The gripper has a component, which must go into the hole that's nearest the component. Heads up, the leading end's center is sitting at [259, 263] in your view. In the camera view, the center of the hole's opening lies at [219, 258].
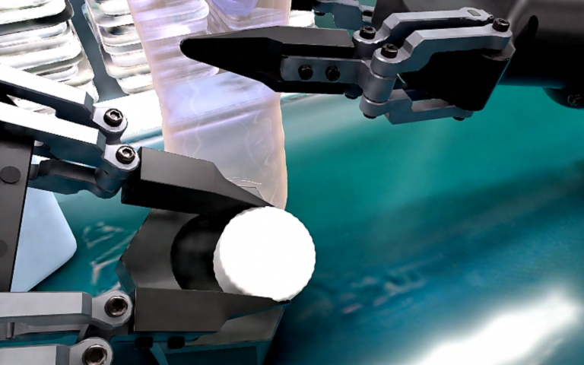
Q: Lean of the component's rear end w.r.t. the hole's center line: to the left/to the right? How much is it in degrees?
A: left, 8 degrees
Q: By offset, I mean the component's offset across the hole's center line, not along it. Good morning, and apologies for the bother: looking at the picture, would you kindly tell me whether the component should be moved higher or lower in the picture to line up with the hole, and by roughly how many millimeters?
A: Higher, by 2.5 mm
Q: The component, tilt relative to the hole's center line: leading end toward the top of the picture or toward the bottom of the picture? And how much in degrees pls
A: 0 degrees
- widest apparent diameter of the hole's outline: 98 px
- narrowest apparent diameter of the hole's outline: 92 px
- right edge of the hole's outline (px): [265, 264]
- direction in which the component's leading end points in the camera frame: [-0.29, 0.44, 0.85]
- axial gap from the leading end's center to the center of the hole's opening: 8.4 mm
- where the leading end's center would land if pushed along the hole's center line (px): [252, 268]
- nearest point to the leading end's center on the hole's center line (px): [226, 252]
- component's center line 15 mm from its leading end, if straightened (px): [275, 251]
